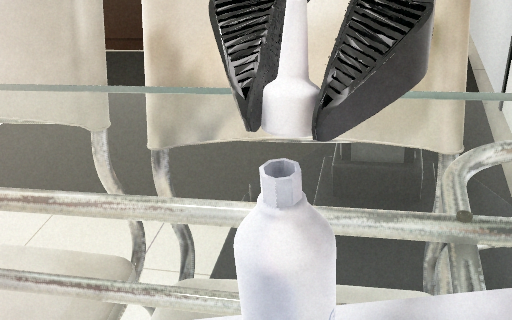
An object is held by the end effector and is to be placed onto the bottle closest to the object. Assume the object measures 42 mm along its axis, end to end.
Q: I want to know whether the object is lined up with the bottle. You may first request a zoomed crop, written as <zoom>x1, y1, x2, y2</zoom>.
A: <zoom>160, 0, 400, 240</zoom>
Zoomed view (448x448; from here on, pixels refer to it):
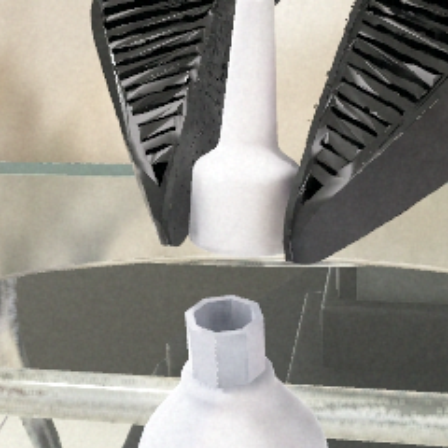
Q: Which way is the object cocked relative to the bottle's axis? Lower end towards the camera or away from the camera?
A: Towards
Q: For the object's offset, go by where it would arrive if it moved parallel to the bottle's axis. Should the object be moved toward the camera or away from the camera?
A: away from the camera
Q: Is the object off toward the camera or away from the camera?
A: toward the camera
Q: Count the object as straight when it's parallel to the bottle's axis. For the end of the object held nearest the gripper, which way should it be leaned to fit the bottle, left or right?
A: left
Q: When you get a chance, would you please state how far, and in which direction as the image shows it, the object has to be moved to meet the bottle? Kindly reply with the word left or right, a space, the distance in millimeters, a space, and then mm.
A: left 4.2 mm
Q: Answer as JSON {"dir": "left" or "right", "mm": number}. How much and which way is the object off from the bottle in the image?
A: {"dir": "right", "mm": 4.2}
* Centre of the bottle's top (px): (224, 315)
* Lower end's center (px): (243, 243)
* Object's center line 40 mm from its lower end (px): (255, 7)
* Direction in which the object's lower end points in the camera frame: [-0.03, 0.95, 0.32]
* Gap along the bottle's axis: 15.3 mm
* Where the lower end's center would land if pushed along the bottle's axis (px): (247, 317)
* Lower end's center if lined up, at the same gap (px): (219, 241)
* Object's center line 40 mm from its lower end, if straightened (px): (232, 16)
